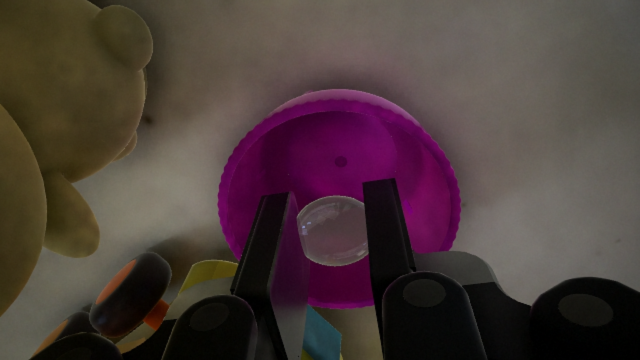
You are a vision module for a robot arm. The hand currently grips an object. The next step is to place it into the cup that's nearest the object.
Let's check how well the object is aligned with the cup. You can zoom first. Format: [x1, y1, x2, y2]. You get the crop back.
[150, 0, 510, 360]
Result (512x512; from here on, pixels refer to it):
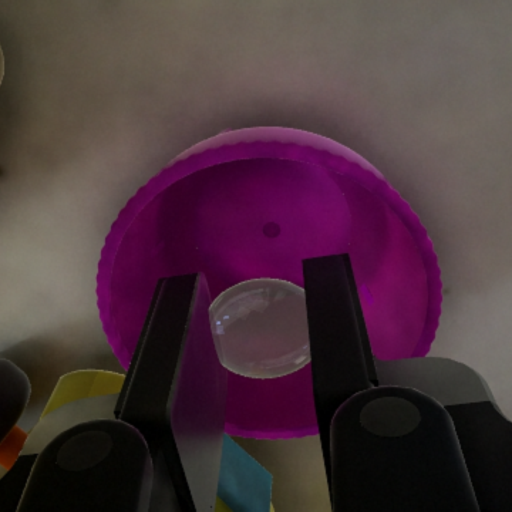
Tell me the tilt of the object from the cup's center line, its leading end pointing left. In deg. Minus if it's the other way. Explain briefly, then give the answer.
Leading end at (264, 319)
10 mm back along its center line: (264, 360)
If it were straight, that would be at (262, 354)
The difference has a component of 2.5 px right
At about 6.55 px/mm, that's 2.5 / 6.55 = 0.4 mm
Its tail end leans asin(0.4 / 10) = 2° that way, so its leading end points left
Final answer: 2
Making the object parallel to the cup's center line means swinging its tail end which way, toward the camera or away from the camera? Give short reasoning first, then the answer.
If it were straight, the object would be seen about 33° from end-on
It's seen about 39° from end-on
Its tail end leans 39 - 33 = 6° away from the camera, so its leading end points toward the camera
Final answer: Toward
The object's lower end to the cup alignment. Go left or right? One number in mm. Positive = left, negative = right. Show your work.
Leading end at (264, 319), cup at (266, 310)
Gap along the axis ≈ 4.2 mm
Pushed straight in, it lands at (265, 306)
Its miss has a component of 1.1 px left
Scale that way ≈ 5.84 px/mm
Offset = 1.1 / 5.84 = 0.2 mm
Final answer: -0.2
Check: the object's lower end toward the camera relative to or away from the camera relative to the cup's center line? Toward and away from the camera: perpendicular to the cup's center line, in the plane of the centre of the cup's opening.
Toward
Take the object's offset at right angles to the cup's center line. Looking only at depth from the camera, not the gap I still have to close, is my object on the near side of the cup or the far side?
It's on the near side.
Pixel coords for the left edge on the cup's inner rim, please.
(108, 300)
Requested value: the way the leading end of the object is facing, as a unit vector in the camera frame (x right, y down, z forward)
[0.03, -0.55, 0.83]
